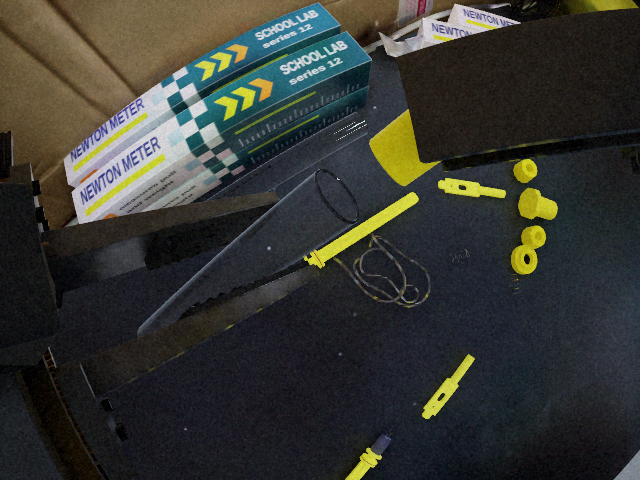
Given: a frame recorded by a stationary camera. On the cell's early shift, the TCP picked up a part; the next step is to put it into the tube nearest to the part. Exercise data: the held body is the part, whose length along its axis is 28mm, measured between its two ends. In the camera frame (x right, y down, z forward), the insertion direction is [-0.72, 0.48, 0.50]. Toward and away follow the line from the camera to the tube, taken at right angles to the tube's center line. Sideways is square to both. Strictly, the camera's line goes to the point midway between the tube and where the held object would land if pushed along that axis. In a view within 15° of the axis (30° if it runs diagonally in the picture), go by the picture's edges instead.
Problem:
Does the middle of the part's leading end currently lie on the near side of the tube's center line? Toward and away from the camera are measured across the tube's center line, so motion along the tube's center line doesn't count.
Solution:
No
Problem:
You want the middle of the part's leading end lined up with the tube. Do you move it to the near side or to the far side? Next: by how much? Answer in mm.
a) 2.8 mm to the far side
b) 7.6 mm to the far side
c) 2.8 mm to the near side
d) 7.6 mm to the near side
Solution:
c
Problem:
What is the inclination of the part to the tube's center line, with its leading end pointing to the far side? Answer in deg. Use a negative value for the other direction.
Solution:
0
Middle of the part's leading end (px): (387, 163)
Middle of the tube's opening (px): (338, 195)
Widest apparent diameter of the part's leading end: 58 px
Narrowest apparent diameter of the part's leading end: 13 px
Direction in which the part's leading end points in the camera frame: [-0.70, 0.51, 0.51]
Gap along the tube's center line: 16.4 mm
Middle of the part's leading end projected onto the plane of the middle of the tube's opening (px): (343, 195)
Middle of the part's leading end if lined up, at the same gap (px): (384, 162)
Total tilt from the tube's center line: 2°
